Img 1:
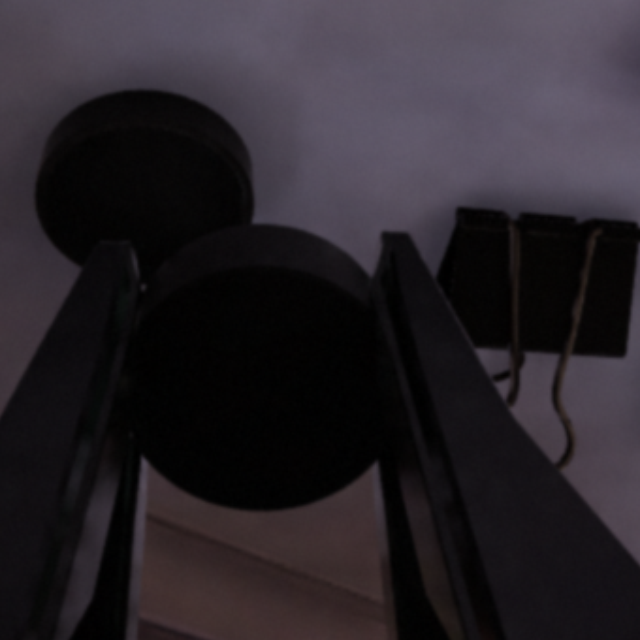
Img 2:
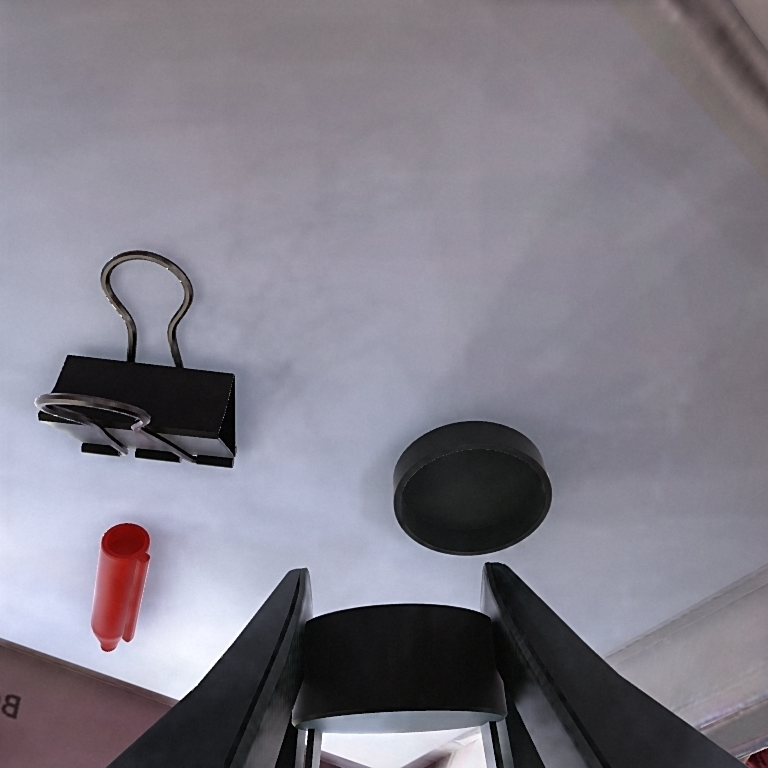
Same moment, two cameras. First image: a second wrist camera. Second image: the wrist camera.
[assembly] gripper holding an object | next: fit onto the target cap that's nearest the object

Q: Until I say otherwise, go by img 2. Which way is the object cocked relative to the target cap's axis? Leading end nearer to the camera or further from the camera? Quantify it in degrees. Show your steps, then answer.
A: If it were straight, the object would be seen about 58° from end-on
It's seen about 77° from end-on
Its rear end leans 77 - 58 = 19° further from the camera, so its leading end points nearer to the camera
Final answer: nearer, 19°
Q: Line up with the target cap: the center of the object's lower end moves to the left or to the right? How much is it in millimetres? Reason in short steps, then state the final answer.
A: Leading end at [395, 629], target cap at [472, 505]
Gap along the axis ≈ 26.3 mm
Pushed straight on, it lands at [393, 507]
Its miss has a component of 78.5 px to the left
Scale that way ≈ 5.06 px/mm
Offset = 78.5 / 5.06 = 15.5 mm
Final answer: right, 15.5 mm
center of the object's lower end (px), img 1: [260, 341]
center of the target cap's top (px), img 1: [144, 209]
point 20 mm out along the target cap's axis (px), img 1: [137, 310]
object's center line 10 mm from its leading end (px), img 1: [260, 383]
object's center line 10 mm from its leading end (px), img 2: [398, 700]
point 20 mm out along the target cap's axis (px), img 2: [487, 592]
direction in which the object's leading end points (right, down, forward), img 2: [-0.03, -0.81, 0.59]
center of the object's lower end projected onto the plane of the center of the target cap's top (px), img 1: [253, 203]
